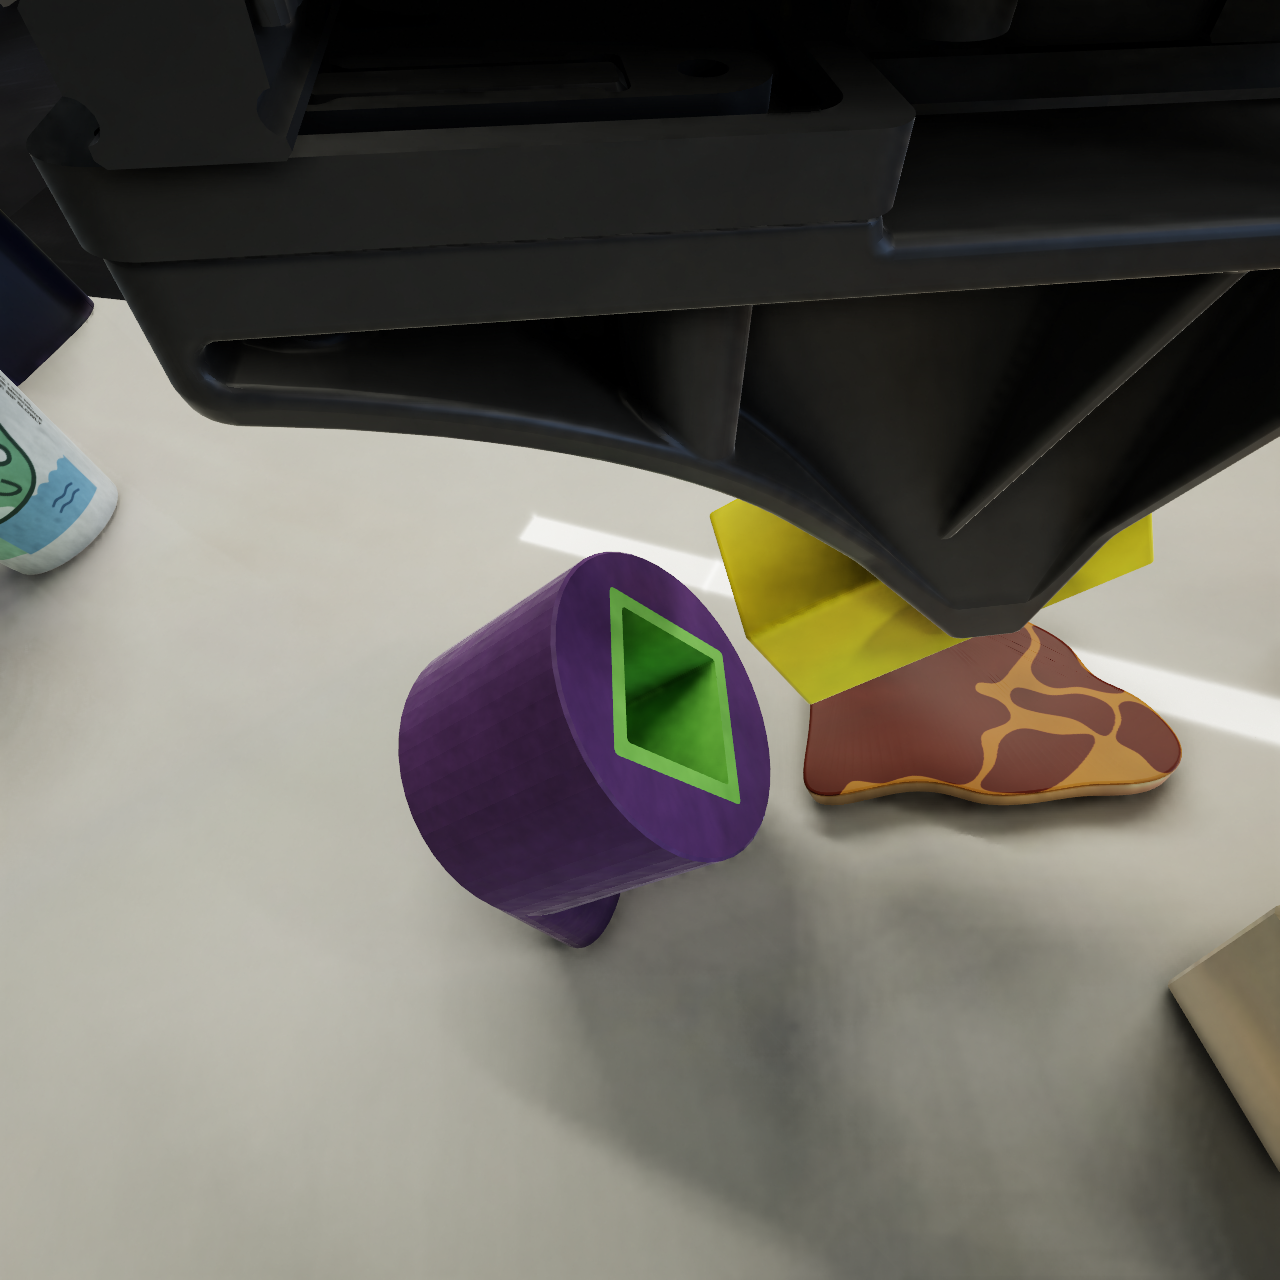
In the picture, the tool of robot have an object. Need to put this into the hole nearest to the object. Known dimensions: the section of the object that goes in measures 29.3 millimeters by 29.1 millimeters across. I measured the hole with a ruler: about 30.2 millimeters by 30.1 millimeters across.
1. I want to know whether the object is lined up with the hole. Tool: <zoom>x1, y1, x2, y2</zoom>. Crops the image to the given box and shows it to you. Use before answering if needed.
<zoom>520, 460, 900, 840</zoom>
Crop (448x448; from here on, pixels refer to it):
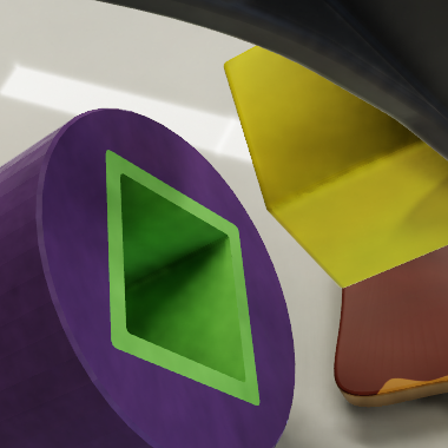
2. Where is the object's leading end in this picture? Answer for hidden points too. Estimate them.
(281, 178)
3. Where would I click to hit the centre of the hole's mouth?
(183, 278)
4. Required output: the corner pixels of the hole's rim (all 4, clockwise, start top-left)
(119, 171), (229, 235), (246, 383), (126, 332)
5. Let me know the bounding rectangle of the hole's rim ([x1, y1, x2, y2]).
[119, 171, 246, 383]
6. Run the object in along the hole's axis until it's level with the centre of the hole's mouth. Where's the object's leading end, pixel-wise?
(161, 240)
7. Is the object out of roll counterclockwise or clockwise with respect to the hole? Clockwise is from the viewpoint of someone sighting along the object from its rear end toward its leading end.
Counterclockwise
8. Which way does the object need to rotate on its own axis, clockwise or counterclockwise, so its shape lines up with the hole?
Clockwise
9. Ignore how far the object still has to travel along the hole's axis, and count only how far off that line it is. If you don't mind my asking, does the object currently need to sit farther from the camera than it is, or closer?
farther
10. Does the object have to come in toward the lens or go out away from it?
out
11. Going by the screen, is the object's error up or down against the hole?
The error is up on the screen.
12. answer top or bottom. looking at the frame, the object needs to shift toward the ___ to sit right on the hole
bottom
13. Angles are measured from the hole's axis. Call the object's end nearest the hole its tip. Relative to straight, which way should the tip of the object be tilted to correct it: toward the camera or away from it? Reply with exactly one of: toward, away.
away
